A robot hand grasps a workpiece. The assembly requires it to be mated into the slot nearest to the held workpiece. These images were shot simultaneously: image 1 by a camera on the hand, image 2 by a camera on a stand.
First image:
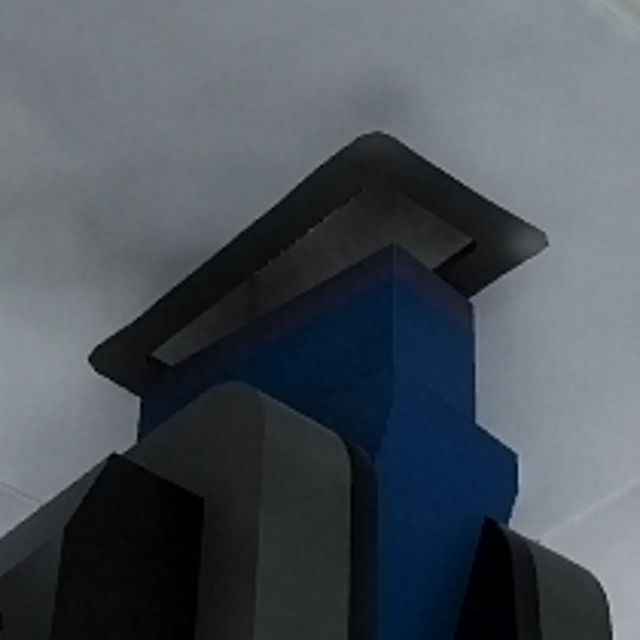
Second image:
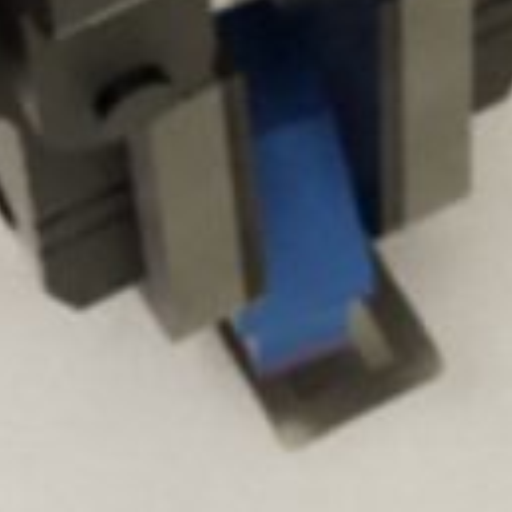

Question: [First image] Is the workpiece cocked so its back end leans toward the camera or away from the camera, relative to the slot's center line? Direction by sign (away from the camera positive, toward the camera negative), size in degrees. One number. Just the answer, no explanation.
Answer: 1
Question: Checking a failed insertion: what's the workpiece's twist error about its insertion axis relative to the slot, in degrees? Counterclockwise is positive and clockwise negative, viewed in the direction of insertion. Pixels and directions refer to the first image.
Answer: -7°
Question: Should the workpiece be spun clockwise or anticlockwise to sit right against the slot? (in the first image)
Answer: anticlockwise
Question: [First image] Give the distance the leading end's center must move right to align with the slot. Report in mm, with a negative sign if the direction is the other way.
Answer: 0.1
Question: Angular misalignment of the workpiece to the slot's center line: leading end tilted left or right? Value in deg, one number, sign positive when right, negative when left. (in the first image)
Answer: 1
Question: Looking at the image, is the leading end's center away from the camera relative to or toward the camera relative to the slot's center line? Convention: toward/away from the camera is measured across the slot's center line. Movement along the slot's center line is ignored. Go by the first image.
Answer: away
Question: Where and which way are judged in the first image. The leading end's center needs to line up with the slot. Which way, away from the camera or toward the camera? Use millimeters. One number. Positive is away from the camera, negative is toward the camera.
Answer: -1.9
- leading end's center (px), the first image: (303, 344)
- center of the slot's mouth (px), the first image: (306, 304)
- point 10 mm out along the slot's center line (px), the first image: (302, 452)
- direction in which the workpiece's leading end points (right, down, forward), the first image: [0.03, -0.77, 0.64]
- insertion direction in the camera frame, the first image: [0.01, -0.76, 0.65]
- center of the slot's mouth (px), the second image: (283, 266)
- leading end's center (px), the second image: (257, 249)
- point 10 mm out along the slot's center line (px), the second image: (279, 203)
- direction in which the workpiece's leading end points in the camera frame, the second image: [0.01, 0.48, 0.88]
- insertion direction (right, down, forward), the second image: [-0.01, 0.46, 0.89]
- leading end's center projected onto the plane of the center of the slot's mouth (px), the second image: (257, 256)
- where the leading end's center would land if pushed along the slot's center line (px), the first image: (304, 327)
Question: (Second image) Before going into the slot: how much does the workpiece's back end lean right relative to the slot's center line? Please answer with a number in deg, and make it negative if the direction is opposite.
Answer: -1
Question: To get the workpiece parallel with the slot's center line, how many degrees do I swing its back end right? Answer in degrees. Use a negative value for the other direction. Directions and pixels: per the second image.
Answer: 1
